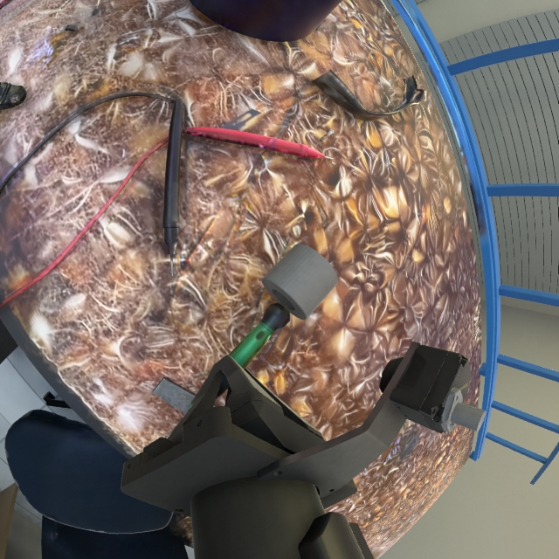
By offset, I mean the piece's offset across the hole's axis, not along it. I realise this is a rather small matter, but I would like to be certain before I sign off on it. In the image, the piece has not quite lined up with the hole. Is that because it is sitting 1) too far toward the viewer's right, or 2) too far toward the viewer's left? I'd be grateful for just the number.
1
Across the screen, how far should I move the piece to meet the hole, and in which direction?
4.2 mm to the left
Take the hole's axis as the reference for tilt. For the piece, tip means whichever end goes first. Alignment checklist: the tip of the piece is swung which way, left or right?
left
